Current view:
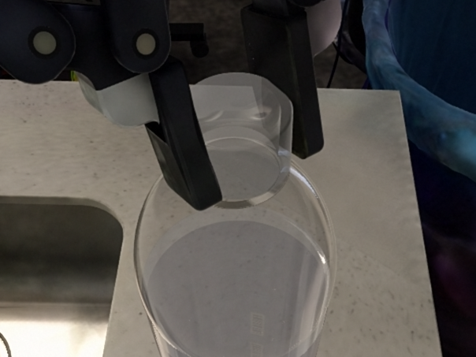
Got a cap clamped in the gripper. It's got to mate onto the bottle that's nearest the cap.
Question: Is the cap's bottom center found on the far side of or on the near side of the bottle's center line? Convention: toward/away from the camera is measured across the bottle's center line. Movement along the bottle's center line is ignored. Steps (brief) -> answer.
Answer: Bottom at [238, 158], bottle at [232, 158]
Gap along the axis ≈ 0.9 mm
Pushed straight on, it lands at [238, 161]
Its miss has a component of 2.9 px to the near side
Scale that way ≈ 2.65 px/mm
Offset = 2.9 / 2.65 = 1.1 mm
Final answer: Near side

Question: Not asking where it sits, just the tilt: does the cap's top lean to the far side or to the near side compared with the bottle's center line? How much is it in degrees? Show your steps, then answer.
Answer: Bottom at [238, 158]
10 mm back along its center line: [236, 131]
If it were straight, that would be at [237, 132]
The difference has a component of 0.5 px to the far side
At about 2.72 px/mm, that's 0.5 / 2.72 = 0.2 mm
Its top leans asin(0.2 / 10) = 1° that way, so its bottom points to the near side
Final answer: 1° to the far side

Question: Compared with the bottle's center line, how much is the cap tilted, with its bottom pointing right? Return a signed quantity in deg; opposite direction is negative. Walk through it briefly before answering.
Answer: Bottom at [238, 158]
10 mm back along its center line: [236, 131]
If it were straight, that would be at [237, 132]
The difference has a component of 1.2 px left
At about 3.8 px/mm, that's 1.2 / 3.8 = 0.3 mm
Its top leans asin(0.3 / 10) = 2° that way, so its bottom points right
Final answer: 2
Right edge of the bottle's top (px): [291, 157]
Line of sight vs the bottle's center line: 43°
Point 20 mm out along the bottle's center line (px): [230, 102]
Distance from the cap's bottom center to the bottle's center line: 1.9 mm
